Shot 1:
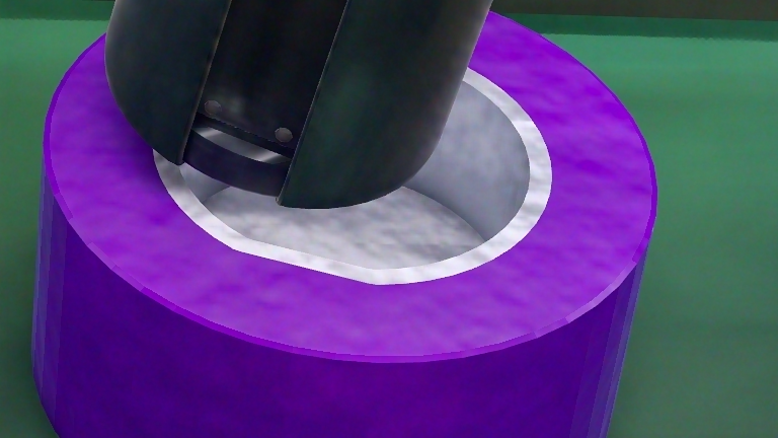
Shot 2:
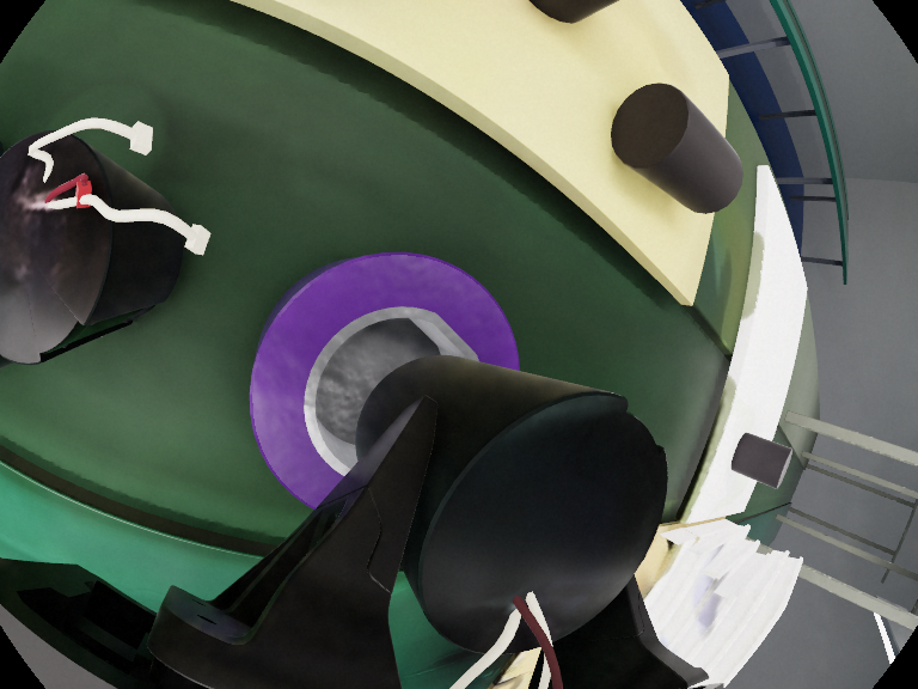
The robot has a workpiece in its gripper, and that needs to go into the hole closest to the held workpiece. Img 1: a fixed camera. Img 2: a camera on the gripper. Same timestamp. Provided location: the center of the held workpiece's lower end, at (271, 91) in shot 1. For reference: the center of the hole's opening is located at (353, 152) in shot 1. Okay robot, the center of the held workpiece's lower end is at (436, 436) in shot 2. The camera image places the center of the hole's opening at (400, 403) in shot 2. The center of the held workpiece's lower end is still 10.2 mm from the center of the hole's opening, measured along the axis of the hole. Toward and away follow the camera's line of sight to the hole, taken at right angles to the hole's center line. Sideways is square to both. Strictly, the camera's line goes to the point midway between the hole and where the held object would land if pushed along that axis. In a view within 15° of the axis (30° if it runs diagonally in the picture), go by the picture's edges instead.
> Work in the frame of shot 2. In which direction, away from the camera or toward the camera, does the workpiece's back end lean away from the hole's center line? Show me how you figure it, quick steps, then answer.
Leading end at (436, 436)
50 mm back along its center line: (483, 475)
If it were straight, that would be at (495, 489)
The difference has a component of 16.6 px toward the camera
At about 1.95 px/mm, that's 16.6 / 1.95 = 8.5 mm
Its back end leans asin(8.5 / 50) = 10° that way, so its leading end points away from the camera
=> toward
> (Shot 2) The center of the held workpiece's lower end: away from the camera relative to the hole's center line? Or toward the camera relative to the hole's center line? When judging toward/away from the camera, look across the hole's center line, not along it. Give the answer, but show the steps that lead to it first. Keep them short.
Shot 2: leading end at (436, 436), hole at (400, 403)
Shot 1: leading end at (271, 91), hole at (353, 152)
Let g be the gap along the axis, d the offset away from shot 2's camera, and s the offset downward in shot 2
s ≈ -0.5 mm
In shot 2 it looks 22.7 mm out along the axis: 0.46 g + 0.89 d = 22.7
In shot 1 it looks 10.9 mm out along the axis: 0.79 g + 0.16 d + 0.59 s = 10.9
Solving: g = 10.1 mm, d = 20.3 mm
=> away
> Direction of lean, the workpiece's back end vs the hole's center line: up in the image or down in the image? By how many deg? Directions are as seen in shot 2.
up, 1°
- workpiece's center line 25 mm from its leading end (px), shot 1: (299, 7)
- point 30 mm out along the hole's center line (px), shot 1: (368, 44)
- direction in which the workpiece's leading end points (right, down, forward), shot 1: [-0.27, 0.70, 0.66]
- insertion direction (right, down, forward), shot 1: [-0.12, 0.77, 0.63]
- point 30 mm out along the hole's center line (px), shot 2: (426, 428)
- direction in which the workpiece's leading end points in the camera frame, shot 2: [-0.38, -0.05, 0.92]
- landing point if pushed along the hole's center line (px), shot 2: (428, 428)
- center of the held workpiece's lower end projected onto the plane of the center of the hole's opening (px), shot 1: (267, 127)
